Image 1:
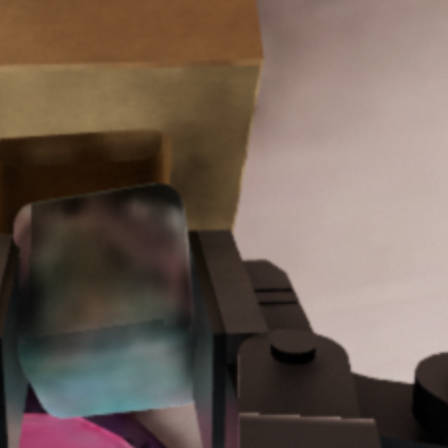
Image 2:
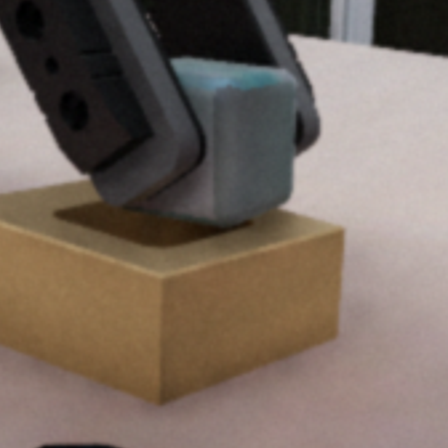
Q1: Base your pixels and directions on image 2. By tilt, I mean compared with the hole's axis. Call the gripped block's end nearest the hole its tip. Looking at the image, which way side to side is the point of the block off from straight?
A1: Right
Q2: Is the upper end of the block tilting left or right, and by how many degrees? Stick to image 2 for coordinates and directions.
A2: Left, 2 degrees
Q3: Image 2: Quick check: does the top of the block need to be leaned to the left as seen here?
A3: No.
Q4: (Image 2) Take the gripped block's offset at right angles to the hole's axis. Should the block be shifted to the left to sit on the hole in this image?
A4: Yes
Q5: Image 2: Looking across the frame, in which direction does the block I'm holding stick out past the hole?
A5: To the right.
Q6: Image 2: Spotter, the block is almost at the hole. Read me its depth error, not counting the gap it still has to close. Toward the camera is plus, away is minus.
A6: +2.2 mm
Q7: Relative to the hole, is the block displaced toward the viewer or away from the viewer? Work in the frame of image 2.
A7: Toward the viewer
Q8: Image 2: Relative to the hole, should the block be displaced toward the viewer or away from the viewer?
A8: Away from the viewer
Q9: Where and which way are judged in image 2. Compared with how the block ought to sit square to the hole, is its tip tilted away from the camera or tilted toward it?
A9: Toward it
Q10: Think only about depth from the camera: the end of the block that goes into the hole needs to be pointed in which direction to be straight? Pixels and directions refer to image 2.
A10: Away from the camera
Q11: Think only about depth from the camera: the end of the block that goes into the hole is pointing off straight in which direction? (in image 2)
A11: Toward the camera
